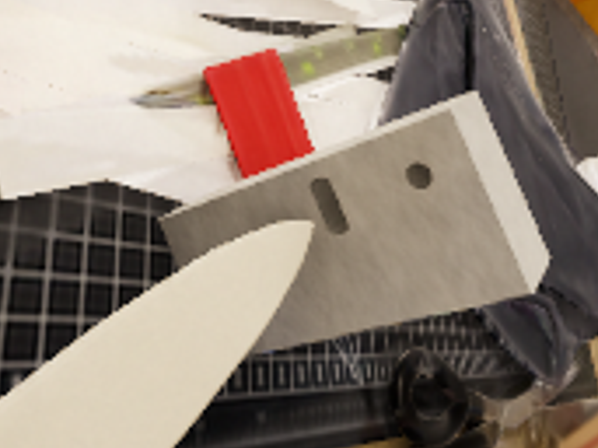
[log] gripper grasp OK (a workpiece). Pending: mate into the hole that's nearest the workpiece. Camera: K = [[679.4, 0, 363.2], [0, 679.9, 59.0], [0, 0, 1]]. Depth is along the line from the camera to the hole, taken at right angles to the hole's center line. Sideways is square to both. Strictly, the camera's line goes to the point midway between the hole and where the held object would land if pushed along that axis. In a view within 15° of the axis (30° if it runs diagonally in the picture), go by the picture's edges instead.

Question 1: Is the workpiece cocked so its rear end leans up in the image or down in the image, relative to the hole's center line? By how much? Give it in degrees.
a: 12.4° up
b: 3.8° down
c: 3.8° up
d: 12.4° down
b
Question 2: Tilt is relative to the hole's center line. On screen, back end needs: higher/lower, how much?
Higher, 3.8°
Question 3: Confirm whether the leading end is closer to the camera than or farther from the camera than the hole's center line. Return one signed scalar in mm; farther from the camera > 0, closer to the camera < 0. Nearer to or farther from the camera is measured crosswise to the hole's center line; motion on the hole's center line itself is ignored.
5.3
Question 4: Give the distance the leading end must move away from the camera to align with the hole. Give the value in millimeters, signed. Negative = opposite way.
-5.3
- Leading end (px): x=309, y=224
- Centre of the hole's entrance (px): x=329, y=206
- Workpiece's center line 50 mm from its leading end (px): x=178, y=344
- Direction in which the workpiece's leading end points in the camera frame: [0.42, -0.24, 0.87]
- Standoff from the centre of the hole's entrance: 4.1 mm
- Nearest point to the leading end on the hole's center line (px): x=321, y=212
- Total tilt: 4.4°
